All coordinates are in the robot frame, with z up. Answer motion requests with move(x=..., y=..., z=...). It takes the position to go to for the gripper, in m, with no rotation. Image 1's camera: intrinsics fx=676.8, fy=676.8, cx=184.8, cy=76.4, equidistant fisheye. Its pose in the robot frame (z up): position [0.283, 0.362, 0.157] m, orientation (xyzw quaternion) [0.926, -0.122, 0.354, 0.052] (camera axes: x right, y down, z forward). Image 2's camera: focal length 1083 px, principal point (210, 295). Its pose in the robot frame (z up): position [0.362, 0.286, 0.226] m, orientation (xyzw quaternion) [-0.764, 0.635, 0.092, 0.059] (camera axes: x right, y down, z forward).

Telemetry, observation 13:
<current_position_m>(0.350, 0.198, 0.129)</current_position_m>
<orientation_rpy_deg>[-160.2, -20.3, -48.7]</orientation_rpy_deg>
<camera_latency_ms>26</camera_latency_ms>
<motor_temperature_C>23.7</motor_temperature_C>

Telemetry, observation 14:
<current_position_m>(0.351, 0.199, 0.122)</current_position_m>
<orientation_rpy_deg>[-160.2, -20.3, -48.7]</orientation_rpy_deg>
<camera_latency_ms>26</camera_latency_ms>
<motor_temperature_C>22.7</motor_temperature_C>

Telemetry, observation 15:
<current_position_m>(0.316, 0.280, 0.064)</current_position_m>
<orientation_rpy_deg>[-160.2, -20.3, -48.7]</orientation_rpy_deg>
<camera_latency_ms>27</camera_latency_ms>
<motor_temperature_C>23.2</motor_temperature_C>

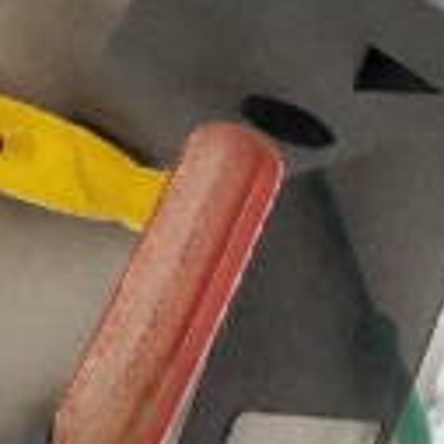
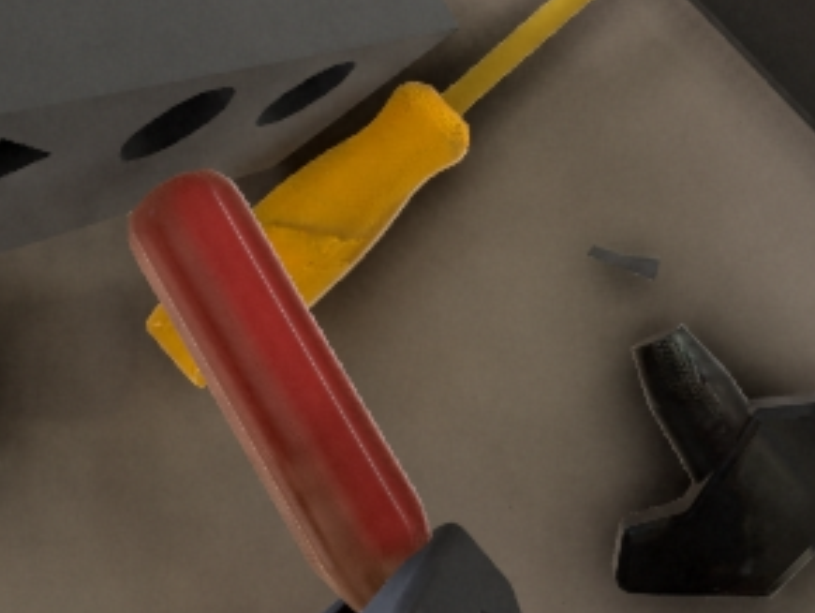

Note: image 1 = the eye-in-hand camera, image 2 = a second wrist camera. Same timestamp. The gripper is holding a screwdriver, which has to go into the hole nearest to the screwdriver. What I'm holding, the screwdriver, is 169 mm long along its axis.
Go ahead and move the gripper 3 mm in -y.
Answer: move(x=0.316, y=0.277, z=0.064)

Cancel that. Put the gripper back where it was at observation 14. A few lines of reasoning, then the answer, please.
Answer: Now at (0.316, 0.280, 0.064)
Move by (0.035, -0.081, 0.058)
x: 0.316 + 0.035 = 0.351
y: 0.280 - 0.081 = 0.199
z: 0.064 + 0.058 = 0.122
Final answer: move(x=0.351, y=0.199, z=0.122)

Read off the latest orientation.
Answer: [-160.2, -20.3, -48.7]
